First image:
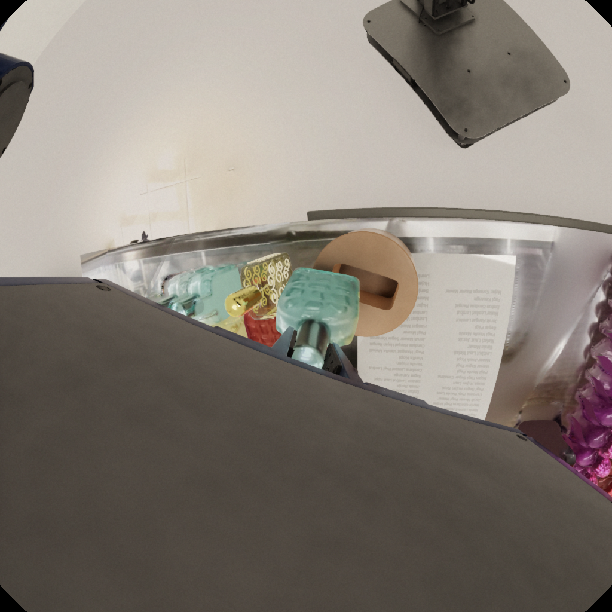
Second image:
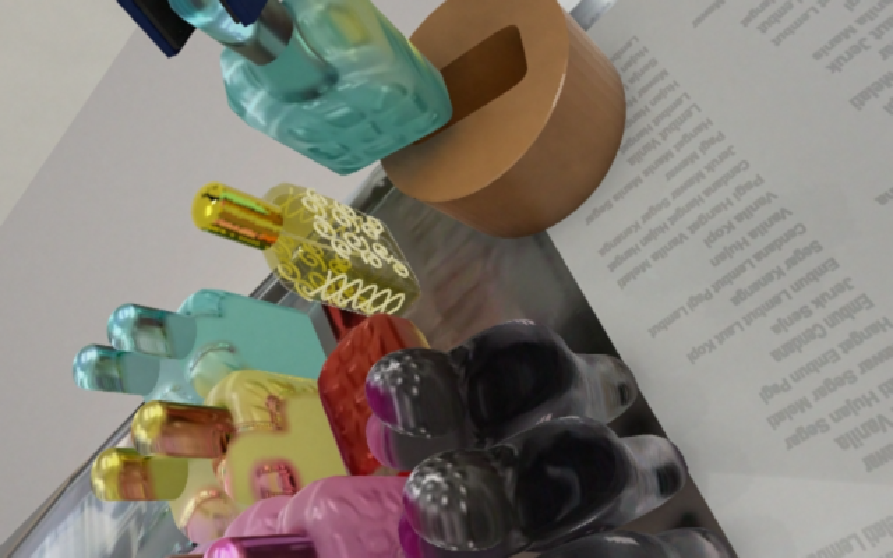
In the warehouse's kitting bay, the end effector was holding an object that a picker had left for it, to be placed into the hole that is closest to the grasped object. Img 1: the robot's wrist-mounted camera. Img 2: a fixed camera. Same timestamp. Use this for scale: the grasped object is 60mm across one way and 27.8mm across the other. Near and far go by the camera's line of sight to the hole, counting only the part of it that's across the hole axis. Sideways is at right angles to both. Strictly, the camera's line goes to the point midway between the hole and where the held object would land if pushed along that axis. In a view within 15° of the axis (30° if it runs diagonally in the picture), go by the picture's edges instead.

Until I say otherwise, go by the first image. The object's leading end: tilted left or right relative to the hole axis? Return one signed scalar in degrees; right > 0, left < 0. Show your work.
Leading end at (325, 284)
50 mm back along its center line: (318, 312)
If it were straight, that would be at (307, 300)
The difference has a component of 10.1 px right
At about 1.28 px/mm, that's 10.1 / 1.28 = 7.9 mm
Its back end leans asin(7.9 / 50) = 9° that way, so its leading end points left
=> -9

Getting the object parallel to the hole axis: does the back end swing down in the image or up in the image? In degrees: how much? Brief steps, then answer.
Leading end at (325, 284)
50 mm back along its center line: (318, 312)
If it were straight, that would be at (307, 300)
The difference has a component of 10.9 px down in the image
At about 1.25 px/mm, that's 10.9 / 1.25 = 8.7 mm
Its back end leans asin(8.7 / 50) = 10° that way, so its leading end points up in the image
=> Up, 10°

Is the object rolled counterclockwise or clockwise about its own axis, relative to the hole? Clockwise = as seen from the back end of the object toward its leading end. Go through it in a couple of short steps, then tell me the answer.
Across its leading end, its midline runs from (293, 278) to (357, 290)
Matched to the hole, that would run from (293, 277) to (357, 292)
So it's rolled about 4° counterclockwise
=> Counterclockwise

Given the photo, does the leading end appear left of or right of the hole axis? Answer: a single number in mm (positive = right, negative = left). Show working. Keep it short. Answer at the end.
Leading end at (325, 284), hole at (363, 286)
Gap along the axis ≈ 9.6 mm
Pushed straight in, it lands at (328, 281)
Its miss has a component of 35.3 px left
Scale that way ≈ 1.06 px/mm
Offset = 35.3 / 1.06 = 33.3 mm
=> -33.3
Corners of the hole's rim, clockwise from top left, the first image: (334, 260), (401, 281), (390, 312), (327, 291)
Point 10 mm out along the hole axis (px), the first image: (361, 289)
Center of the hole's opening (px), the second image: (460, 87)
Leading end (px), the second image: (389, 125)
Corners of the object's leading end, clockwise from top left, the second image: (328, 129), (440, 67), (457, 121), (341, 181)
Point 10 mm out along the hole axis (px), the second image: (445, 76)
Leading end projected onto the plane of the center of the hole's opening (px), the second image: (404, 134)

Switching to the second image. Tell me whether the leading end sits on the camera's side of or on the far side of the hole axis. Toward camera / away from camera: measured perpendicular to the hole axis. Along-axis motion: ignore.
Far side
